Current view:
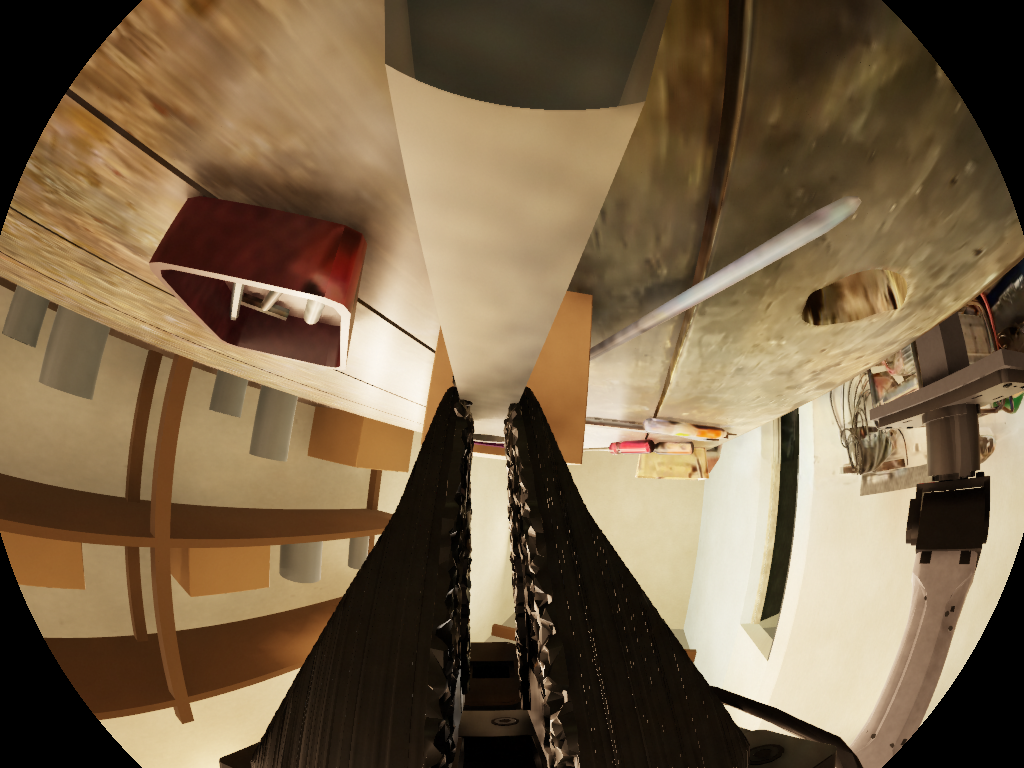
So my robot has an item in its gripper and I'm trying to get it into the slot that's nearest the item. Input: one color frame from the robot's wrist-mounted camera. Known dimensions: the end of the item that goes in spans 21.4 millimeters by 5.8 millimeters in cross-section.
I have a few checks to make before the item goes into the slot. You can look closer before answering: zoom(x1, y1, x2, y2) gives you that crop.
zoom(410, 310, 630, 530)
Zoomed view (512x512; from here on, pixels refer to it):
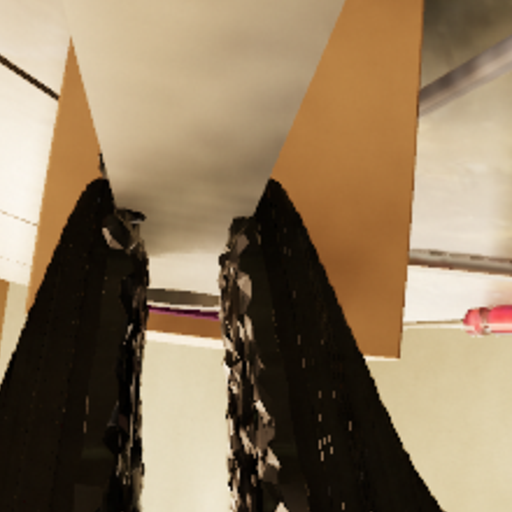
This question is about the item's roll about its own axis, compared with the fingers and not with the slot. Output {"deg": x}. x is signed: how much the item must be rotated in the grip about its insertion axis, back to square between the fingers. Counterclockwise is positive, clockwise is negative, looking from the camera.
{"deg": 6}
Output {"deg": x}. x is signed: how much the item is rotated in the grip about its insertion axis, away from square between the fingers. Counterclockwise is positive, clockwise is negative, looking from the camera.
{"deg": -6}
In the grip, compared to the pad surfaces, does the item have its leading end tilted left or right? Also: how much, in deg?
1° left
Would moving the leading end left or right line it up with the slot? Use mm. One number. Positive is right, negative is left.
6
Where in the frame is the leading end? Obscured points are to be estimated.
(178, 288)
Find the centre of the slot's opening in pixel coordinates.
(222, 291)
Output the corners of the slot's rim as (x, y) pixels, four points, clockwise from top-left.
(146, 255), (303, 275), (298, 327), (139, 308)
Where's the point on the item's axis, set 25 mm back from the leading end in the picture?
(181, 256)
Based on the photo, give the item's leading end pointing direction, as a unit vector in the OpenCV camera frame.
[-0.08, 0.27, 0.96]
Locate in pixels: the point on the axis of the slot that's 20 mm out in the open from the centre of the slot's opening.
(230, 278)
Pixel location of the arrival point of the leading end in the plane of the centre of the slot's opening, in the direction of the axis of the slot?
(178, 290)
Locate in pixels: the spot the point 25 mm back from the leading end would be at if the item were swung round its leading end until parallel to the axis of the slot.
(179, 268)
